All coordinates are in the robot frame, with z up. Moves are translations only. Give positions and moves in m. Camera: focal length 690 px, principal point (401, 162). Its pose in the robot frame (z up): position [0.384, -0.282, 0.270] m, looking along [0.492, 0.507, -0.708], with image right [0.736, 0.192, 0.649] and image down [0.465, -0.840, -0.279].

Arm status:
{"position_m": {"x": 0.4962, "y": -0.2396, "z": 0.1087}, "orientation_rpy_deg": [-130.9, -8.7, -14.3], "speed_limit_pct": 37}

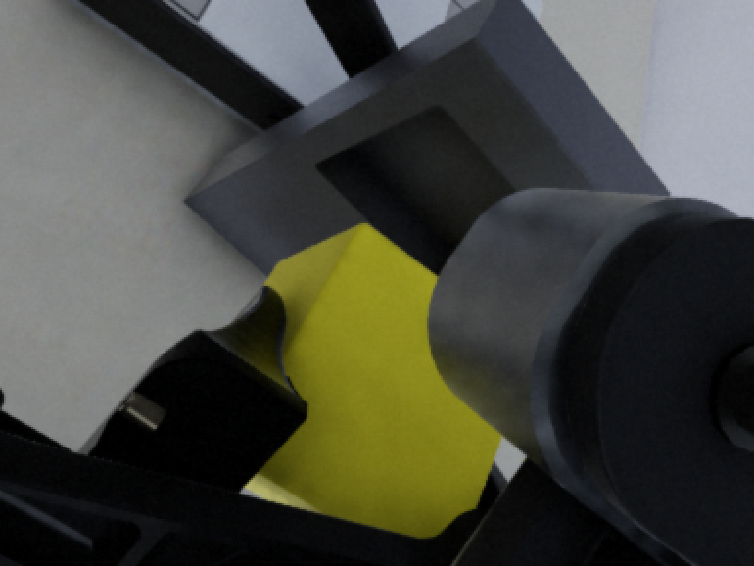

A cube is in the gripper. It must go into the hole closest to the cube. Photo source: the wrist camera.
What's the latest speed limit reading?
37%
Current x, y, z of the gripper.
{"x": 0.4962, "y": -0.2396, "z": 0.1087}
